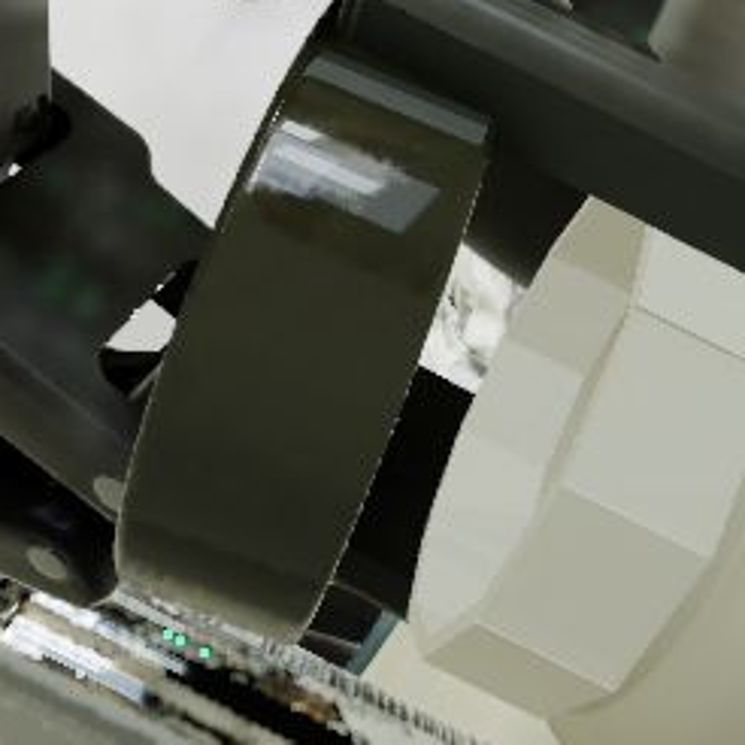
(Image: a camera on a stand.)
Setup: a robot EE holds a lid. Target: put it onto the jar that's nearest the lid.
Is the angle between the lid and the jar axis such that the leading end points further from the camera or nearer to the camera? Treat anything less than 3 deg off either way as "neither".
neither

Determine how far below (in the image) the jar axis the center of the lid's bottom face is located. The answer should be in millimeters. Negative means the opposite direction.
-0.2

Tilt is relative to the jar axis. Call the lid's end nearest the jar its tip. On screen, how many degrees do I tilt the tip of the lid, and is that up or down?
6°, down

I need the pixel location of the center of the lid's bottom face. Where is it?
(405, 325)

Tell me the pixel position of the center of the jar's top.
(523, 386)

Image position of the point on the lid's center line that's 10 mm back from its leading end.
(277, 277)

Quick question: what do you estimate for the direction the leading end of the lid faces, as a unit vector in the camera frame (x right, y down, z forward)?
[0.94, 0.35, 0.01]

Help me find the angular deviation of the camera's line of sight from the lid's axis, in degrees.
87

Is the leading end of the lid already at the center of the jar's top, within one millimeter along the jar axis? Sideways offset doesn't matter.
No

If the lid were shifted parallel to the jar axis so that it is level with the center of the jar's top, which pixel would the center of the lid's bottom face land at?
(525, 384)
